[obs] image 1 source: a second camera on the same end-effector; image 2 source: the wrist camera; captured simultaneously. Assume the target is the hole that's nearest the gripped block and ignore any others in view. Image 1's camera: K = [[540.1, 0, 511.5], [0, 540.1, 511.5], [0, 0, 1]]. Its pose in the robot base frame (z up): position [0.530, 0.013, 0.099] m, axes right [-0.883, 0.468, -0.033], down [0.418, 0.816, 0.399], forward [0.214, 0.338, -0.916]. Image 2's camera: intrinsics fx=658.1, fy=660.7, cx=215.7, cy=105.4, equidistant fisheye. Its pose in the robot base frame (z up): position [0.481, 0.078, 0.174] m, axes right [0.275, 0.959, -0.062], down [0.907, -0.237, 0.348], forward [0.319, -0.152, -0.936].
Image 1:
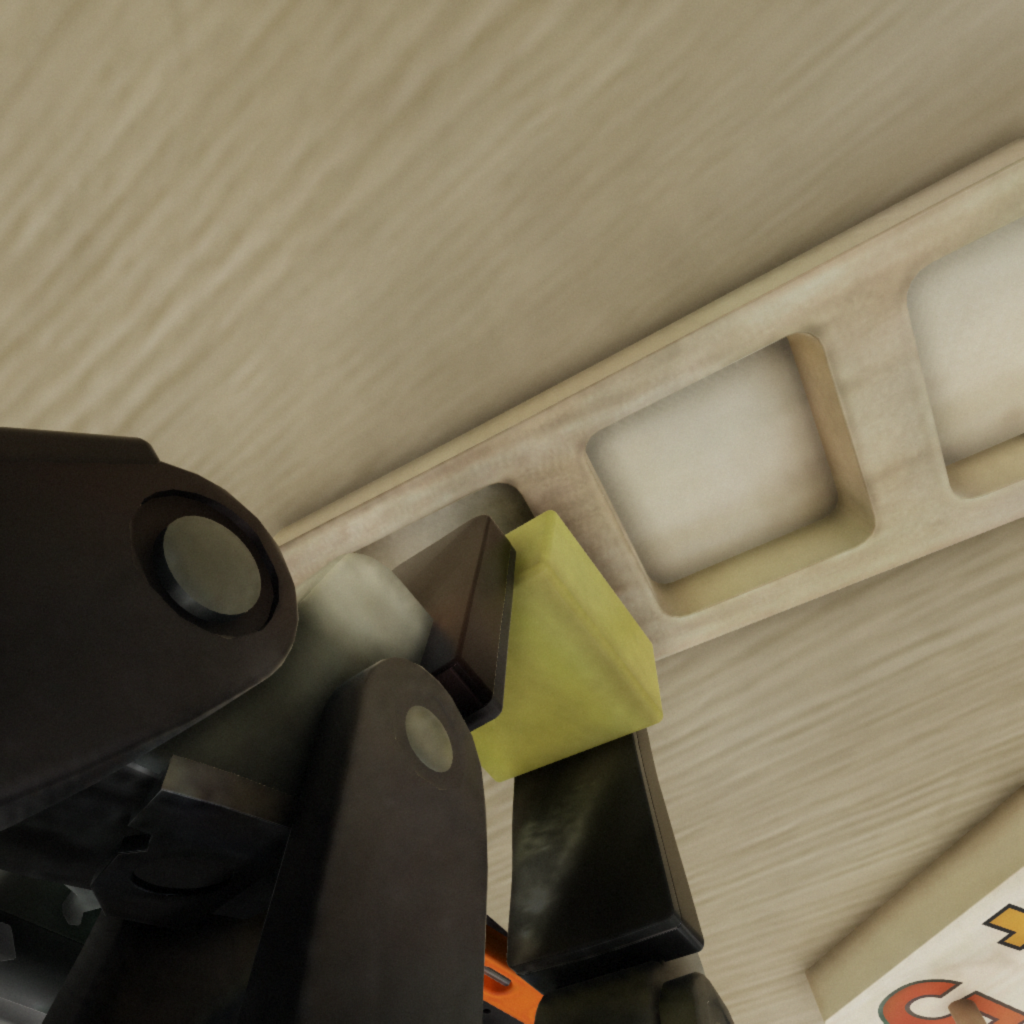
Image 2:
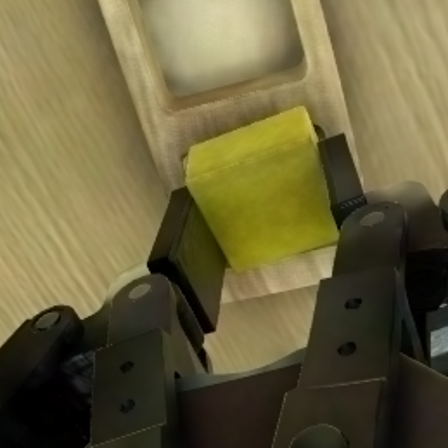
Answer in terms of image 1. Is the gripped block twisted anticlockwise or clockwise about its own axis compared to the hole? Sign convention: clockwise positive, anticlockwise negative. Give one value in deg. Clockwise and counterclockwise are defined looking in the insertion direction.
-7.6
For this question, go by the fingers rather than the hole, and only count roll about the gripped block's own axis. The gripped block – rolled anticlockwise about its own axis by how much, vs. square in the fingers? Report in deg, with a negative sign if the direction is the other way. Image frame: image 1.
1.2
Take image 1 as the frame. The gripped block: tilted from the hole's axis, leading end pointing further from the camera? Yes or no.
no
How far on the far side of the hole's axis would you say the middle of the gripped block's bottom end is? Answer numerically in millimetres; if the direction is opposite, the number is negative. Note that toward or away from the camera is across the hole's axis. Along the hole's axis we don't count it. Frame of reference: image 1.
-4
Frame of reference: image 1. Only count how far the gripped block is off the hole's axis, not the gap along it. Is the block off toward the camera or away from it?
toward
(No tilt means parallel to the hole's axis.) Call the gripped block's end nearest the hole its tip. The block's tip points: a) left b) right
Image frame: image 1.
b
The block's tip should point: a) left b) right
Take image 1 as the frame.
a
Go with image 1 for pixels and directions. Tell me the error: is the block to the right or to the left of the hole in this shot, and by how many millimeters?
To the right, 11 millimeters
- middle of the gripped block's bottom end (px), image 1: [529, 616]
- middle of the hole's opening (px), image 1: [470, 609]
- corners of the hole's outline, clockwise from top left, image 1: [323, 566], [511, 474], [609, 650], [436, 718]
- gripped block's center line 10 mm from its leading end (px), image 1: [523, 655]
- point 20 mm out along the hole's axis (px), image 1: [456, 683]
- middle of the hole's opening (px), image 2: [268, 200]
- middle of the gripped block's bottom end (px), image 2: [267, 172]
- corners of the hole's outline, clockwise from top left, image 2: [178, 154], [323, 120], [351, 242], [217, 271]
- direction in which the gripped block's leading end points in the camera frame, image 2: [0.03, -0.44, 0.90]
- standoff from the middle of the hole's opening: 6 mm
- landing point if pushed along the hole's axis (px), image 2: [267, 163]
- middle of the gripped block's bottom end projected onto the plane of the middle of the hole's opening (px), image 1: [529, 597]
